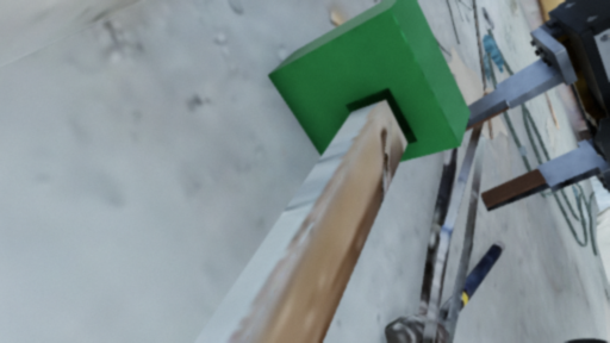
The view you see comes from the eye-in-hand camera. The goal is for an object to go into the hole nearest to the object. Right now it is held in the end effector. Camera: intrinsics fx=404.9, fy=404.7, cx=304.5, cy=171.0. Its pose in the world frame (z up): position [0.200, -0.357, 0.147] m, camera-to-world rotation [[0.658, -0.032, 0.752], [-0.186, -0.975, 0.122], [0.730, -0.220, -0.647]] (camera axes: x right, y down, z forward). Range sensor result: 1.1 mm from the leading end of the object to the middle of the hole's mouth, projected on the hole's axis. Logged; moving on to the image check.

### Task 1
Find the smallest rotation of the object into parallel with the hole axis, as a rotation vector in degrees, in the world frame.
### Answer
[1, -1, 3]
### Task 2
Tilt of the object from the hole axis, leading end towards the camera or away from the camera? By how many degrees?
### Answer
away, 2.9°
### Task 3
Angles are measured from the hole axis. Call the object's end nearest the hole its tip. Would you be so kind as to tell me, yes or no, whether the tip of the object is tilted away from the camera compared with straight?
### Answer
Yes
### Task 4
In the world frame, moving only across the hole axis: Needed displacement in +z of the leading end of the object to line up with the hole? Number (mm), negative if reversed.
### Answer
1.2
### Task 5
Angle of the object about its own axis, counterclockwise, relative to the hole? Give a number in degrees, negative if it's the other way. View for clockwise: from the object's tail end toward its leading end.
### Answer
-1.8
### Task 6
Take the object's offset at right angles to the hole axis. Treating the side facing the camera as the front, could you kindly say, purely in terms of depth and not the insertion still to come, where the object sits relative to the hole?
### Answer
Behind it
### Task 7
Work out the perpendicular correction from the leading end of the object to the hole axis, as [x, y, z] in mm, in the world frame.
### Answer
[-0.8, 1.2, 1.2]
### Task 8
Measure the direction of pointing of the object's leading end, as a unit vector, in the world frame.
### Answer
[0.84, 0.55, -0.03]
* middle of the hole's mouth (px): (381, 122)
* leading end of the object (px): (379, 127)
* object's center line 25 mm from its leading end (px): (364, 152)
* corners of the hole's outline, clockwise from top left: (345, 105), (388, 87), (417, 141), (374, 153)
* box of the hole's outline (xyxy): [345, 87, 417, 153]
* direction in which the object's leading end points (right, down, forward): [0.43, -0.56, 0.71]
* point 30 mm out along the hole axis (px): (361, 156)
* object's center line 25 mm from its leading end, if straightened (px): (364, 154)
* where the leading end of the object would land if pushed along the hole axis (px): (380, 125)
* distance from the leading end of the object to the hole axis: 1.9 mm
